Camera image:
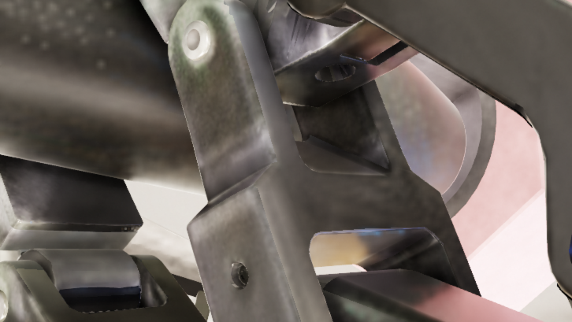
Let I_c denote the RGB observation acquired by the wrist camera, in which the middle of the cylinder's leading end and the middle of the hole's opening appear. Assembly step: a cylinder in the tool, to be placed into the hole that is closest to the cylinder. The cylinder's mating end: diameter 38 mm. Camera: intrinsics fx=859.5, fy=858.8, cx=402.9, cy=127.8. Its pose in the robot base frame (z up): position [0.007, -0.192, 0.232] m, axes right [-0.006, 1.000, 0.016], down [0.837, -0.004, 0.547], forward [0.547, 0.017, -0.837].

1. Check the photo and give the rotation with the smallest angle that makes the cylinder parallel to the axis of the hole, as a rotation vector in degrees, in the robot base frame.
[0, 1, 1]
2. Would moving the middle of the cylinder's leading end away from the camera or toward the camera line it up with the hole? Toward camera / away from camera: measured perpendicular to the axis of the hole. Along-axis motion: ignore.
Away
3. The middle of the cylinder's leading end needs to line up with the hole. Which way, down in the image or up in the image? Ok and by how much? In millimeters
Up, 3 mm
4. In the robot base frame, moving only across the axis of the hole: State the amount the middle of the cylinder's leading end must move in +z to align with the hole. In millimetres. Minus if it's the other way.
-8
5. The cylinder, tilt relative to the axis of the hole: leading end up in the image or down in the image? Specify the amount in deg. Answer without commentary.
Down, 1 degree
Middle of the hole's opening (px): [411, 133]
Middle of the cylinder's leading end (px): [425, 151]
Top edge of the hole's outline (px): [436, 49]
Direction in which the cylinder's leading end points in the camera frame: [0.66, 0.22, 0.72]
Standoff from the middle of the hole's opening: 4 mm
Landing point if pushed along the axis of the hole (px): [437, 154]
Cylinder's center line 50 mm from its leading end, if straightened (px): [247, 98]
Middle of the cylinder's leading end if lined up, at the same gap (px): [399, 129]
